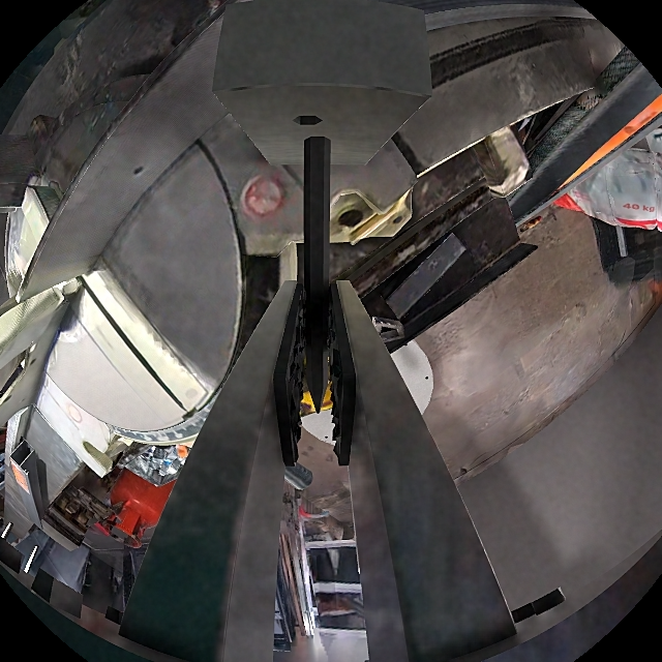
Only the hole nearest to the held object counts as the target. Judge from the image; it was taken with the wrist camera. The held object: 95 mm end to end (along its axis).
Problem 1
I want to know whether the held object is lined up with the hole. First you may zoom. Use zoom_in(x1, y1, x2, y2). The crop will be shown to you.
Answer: zoom_in(230, 40, 450, 260)
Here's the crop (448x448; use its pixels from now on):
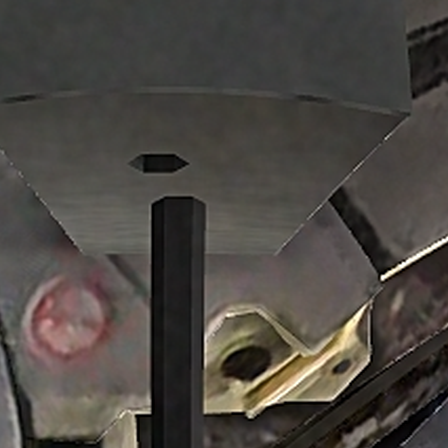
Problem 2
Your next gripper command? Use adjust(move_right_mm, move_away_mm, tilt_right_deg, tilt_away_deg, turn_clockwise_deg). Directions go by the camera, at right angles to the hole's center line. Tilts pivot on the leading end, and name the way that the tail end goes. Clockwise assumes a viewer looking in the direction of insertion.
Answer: adjust(-3.3, 8.9, 0, -1, 0)
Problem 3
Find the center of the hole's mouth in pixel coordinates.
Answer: (158, 163)
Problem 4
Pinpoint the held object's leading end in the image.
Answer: (178, 201)
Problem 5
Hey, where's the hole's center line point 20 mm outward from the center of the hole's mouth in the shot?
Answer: (155, 277)
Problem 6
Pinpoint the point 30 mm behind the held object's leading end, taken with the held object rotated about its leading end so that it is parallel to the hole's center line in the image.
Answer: (175, 399)
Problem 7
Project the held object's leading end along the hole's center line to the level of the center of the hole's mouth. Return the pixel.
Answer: (179, 143)
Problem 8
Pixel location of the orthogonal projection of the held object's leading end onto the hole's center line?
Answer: (156, 217)
